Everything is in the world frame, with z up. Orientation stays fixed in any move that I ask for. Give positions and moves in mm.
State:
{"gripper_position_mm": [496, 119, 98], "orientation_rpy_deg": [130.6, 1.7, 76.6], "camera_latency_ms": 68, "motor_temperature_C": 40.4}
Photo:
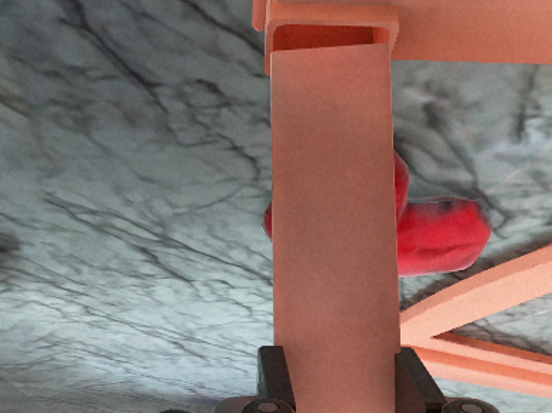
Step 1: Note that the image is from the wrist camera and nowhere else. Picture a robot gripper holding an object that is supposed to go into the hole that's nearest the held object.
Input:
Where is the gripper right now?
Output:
[496, 119, 98]
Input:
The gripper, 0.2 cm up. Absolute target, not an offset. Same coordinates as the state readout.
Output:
[496, 119, 100]
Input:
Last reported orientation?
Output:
[130.6, 1.7, 76.6]
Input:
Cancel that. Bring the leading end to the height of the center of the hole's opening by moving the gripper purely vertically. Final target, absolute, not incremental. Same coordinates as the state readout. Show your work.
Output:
Now at [496, 119, 98]
Move by [0, 0, -5]
x: 496 + 0 = 496
y: 119 + 0 = 119
z: 98 - 5 = 93
Answer: [496, 119, 93]
